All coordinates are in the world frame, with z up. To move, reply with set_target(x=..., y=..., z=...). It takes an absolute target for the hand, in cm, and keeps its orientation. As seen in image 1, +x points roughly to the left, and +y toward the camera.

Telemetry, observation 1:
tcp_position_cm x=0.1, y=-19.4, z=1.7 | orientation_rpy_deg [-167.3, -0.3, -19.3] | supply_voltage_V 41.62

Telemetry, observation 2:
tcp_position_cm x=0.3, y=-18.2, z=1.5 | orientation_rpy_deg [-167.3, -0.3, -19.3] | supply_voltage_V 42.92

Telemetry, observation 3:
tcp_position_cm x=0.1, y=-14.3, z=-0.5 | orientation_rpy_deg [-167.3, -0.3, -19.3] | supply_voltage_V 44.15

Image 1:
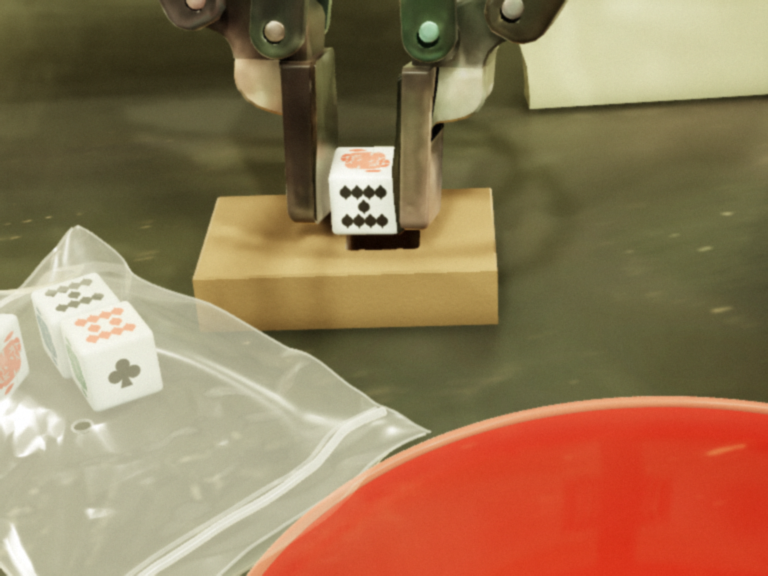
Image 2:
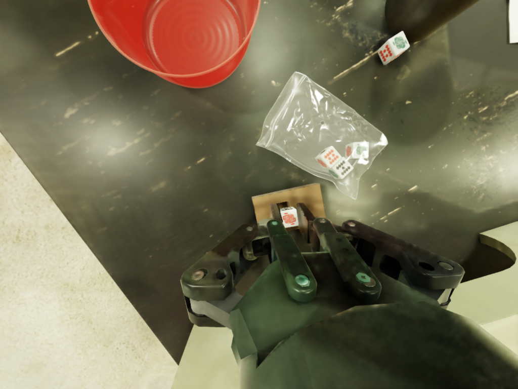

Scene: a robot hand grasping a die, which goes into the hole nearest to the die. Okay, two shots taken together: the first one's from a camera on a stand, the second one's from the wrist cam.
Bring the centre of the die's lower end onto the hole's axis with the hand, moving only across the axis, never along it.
set_target(x=-0.2, y=-13.8, z=-0.5)
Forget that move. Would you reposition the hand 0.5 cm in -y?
set_target(x=0.1, y=-14.8, z=-0.5)
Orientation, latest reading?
[-167.3, -0.3, -19.3]
